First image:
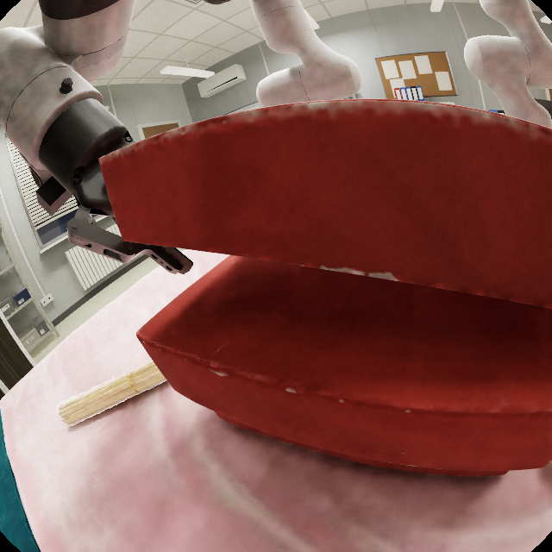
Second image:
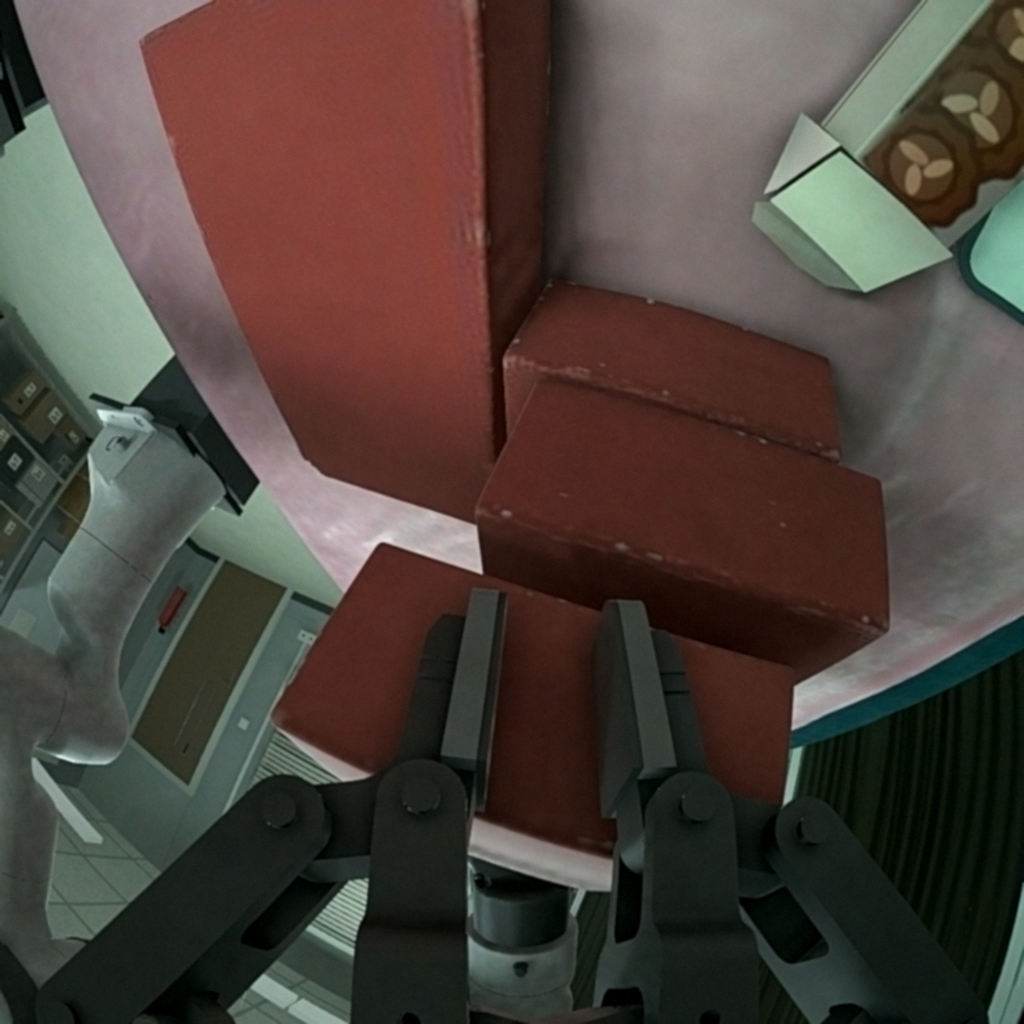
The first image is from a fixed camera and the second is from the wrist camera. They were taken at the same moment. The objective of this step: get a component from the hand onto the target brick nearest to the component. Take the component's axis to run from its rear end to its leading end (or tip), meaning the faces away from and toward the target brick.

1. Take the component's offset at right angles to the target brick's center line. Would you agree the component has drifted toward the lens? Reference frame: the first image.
No
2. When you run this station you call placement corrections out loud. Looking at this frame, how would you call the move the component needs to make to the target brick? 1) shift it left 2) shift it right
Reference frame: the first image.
1
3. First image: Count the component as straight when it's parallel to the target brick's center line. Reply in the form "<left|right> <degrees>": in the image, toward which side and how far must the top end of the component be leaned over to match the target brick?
left 9
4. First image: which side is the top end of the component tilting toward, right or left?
right
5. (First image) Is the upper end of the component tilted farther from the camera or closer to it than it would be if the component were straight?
closer
